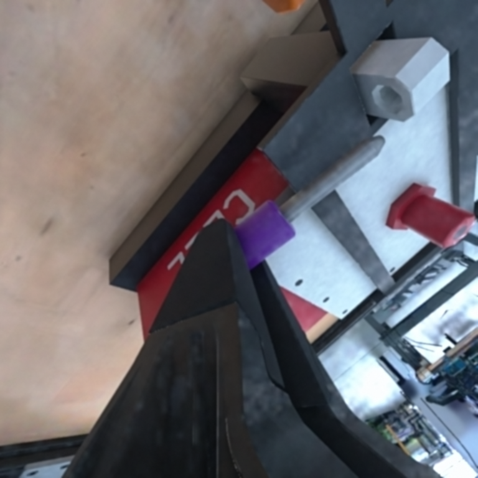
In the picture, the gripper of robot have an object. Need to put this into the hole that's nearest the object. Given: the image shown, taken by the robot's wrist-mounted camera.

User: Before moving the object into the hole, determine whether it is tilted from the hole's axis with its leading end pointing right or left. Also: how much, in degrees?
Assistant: 8° right
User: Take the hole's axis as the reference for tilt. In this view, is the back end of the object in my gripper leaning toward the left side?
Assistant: Yes
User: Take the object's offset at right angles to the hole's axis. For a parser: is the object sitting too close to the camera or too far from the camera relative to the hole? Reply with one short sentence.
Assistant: It is too close to the camera.
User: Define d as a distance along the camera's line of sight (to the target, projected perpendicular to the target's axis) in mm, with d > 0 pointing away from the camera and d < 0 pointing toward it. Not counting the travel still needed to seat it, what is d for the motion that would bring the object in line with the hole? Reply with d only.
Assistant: 5
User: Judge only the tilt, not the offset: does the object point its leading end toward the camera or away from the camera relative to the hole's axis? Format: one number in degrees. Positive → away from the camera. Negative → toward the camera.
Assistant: -5
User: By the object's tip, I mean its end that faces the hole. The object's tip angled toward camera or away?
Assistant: toward
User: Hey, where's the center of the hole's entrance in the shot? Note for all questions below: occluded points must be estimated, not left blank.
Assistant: [387, 99]
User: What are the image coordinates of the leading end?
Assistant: [382, 138]
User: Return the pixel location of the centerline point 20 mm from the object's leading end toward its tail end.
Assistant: [321, 186]
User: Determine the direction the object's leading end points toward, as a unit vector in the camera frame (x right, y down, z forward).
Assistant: [0.75, -0.60, -0.29]
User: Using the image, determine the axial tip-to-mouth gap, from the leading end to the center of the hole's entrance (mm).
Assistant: 11
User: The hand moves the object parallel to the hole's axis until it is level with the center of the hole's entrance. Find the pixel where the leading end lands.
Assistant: [414, 105]
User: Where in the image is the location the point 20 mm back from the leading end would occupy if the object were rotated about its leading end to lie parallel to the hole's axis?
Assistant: [329, 192]
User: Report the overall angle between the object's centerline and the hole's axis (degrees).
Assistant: 10
